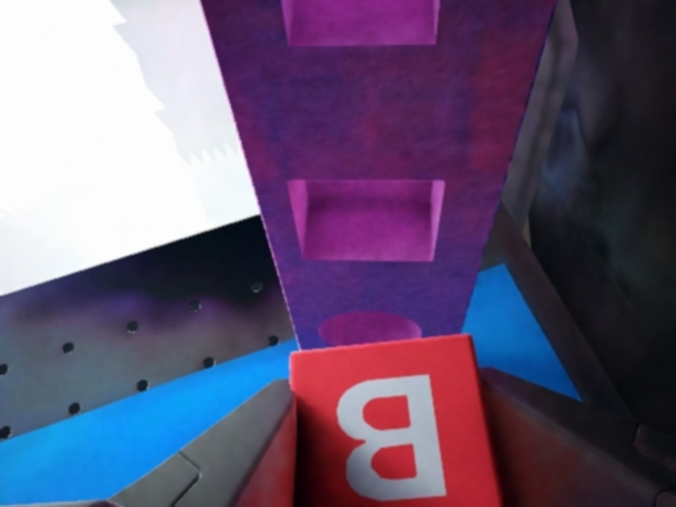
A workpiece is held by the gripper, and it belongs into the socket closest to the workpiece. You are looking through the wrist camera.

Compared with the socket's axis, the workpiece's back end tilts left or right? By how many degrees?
right, 6°
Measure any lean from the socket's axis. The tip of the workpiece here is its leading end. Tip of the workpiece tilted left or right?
Left
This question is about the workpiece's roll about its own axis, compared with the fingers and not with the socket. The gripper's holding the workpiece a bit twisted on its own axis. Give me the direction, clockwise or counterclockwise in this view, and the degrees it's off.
Counterclockwise, 6°
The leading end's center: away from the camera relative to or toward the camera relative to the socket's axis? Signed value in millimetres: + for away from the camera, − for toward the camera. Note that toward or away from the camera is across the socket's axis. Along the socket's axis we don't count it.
-4.5
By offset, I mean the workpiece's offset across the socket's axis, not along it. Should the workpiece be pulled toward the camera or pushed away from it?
pushed
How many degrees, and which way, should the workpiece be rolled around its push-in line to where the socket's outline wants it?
4° clockwise.
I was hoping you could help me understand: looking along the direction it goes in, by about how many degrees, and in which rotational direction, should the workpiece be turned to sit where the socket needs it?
4° clockwise
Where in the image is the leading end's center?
(384, 372)
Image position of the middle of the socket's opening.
(366, 224)
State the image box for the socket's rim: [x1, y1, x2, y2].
[286, 179, 445, 261]
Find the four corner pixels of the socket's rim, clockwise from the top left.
(286, 179), (445, 180), (432, 261), (302, 259)
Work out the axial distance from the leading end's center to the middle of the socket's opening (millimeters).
35.4 mm
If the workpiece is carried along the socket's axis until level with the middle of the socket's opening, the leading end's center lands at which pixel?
(385, 212)
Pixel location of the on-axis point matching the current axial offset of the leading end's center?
(362, 379)
